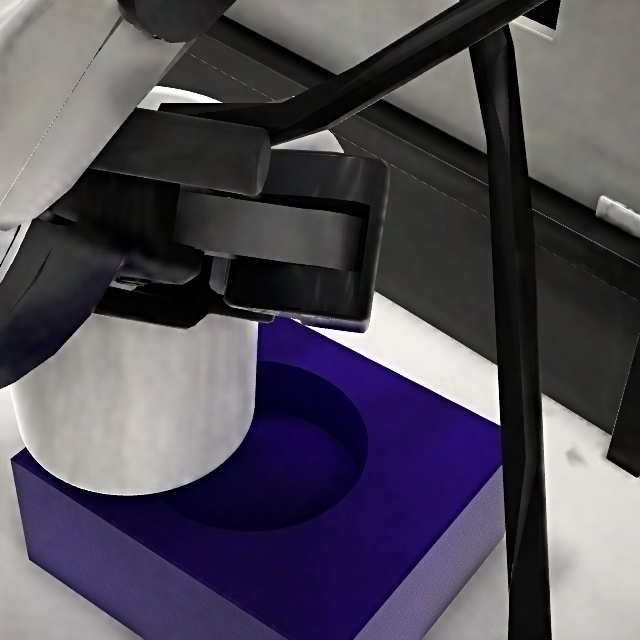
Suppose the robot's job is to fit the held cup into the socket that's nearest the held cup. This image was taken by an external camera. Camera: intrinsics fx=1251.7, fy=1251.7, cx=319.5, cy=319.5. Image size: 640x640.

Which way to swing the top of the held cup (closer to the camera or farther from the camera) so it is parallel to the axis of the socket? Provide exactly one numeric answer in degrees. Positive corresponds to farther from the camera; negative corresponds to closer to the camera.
-2
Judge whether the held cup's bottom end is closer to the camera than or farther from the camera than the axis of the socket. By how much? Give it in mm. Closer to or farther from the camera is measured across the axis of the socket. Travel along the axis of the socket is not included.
closer, 1.6 mm
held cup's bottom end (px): (138, 417)
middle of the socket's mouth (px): (252, 439)
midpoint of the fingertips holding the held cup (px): (138, 257)
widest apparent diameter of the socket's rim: 233 px
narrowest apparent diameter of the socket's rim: 169 px
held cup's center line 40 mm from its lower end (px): (127, 302)
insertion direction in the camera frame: [-0.04, 0.75, 0.66]
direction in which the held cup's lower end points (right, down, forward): [-0.02, 0.77, 0.64]
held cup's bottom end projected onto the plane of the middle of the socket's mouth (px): (141, 449)
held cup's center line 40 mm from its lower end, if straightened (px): (129, 305)
